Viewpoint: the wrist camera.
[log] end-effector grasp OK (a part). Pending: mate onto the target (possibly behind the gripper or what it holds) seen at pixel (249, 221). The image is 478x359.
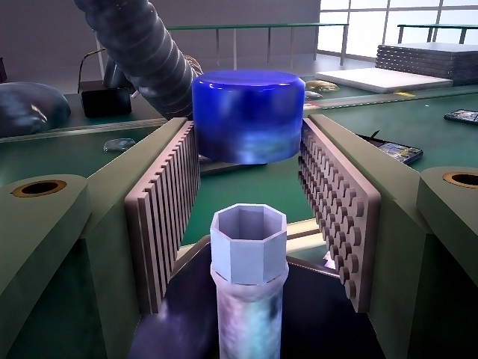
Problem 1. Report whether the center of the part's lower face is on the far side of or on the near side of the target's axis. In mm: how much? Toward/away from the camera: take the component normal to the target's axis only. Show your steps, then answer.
Lower end at (247, 144), target at (249, 221)
Gap along the axis ≈ 29.8 mm
Pushed straight on, it lands at (247, 223)
Its miss has a component of 2.6 px to the near side
Scale that way ≈ 1.43 px/mm
Offset = 2.6 / 1.43 = 1.8 mm
Final answer: 1.8 mm to the near side
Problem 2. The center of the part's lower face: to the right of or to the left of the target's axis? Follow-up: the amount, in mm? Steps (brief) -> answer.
Lower end at (247, 144), target at (249, 221)
Gap along the axis ≈ 29.8 mm
Pushed straight on, it lands at (247, 223)
Its miss has a component of 1.7 px left
Scale that way ≈ 2.77 px/mm
Offset = 1.7 / 2.77 = 0.6 mm
Final answer: 0.6 mm left
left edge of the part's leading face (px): (194, 144)
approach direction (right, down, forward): [0.01, 0.91, 0.41]
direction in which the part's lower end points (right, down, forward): [0.00, 0.91, 0.41]
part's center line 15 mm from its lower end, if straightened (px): (247, 98)
